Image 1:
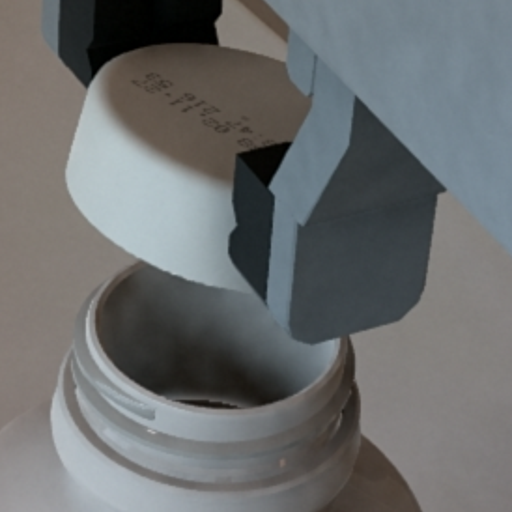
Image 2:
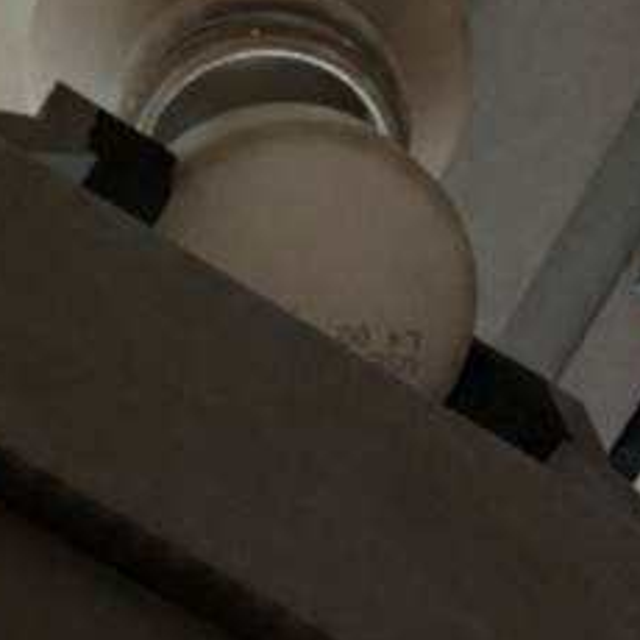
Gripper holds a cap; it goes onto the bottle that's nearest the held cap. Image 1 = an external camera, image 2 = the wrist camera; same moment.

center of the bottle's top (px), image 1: [217, 326]
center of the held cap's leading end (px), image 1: [221, 209]
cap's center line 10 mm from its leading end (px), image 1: [242, 138]
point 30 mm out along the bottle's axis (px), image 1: [240, 137]
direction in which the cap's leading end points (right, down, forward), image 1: [-0.26, 0.83, 0.49]
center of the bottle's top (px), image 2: [265, 171]
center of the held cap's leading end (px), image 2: [281, 276]
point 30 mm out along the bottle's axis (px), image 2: [283, 277]
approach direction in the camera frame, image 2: [-0.01, -0.33, 0.94]
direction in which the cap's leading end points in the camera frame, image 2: [-0.06, -0.13, 0.99]
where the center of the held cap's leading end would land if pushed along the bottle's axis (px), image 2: [269, 200]
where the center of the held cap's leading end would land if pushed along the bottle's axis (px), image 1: [205, 344]
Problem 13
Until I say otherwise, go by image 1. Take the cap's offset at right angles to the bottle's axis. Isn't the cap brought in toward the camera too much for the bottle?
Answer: Yes
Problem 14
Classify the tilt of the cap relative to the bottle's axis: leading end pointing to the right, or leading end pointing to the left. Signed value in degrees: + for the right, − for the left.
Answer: -8
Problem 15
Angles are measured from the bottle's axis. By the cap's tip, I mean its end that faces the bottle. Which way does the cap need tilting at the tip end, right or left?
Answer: Right
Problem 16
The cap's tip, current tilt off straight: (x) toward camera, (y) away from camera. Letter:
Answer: x
